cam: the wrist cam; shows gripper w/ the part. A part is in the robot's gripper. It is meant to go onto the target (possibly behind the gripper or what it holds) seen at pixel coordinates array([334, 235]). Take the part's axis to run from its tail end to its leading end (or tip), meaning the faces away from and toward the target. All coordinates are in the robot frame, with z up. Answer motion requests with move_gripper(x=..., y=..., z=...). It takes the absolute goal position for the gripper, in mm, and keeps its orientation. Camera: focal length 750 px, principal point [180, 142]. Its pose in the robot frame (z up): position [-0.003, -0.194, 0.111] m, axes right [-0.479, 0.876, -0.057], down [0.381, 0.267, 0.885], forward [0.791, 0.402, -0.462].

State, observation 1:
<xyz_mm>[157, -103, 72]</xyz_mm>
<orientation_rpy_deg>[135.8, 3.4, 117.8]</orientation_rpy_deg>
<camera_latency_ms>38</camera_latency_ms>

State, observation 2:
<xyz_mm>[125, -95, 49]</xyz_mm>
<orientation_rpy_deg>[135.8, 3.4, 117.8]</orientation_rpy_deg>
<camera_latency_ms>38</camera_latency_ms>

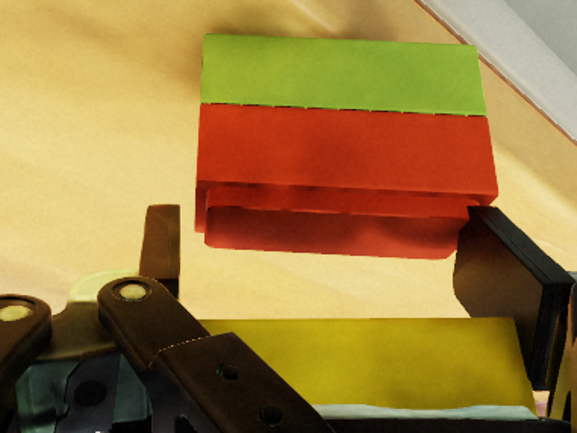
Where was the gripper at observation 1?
[157, -103, 72]

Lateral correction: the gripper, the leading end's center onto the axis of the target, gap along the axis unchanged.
move_gripper(x=130, y=-88, z=49)

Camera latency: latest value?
38 ms

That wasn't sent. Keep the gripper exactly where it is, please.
move_gripper(x=125, y=-95, z=49)
